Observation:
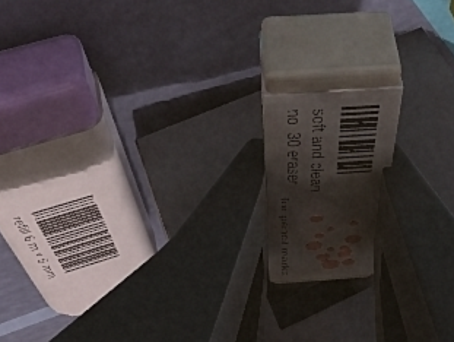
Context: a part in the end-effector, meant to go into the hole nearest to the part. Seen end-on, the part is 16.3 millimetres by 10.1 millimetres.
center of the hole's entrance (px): (317, 266)
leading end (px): (319, 252)
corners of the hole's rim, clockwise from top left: (249, 254), (351, 207), (387, 278), (280, 331)
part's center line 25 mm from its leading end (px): (323, 165)
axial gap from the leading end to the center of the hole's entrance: 10 mm
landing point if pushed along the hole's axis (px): (318, 276)
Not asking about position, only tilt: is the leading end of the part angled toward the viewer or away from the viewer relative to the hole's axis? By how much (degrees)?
5° toward
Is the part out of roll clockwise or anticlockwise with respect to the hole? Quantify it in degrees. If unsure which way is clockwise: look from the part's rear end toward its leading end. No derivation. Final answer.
20° clockwise
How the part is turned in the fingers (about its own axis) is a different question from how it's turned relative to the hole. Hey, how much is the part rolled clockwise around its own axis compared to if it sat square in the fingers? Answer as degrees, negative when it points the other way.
-6
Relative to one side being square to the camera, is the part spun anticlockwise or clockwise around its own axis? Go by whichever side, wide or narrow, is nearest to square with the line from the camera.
anticlockwise
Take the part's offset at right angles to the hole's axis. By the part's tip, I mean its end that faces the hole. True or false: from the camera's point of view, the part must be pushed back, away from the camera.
True
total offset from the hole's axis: 2 mm
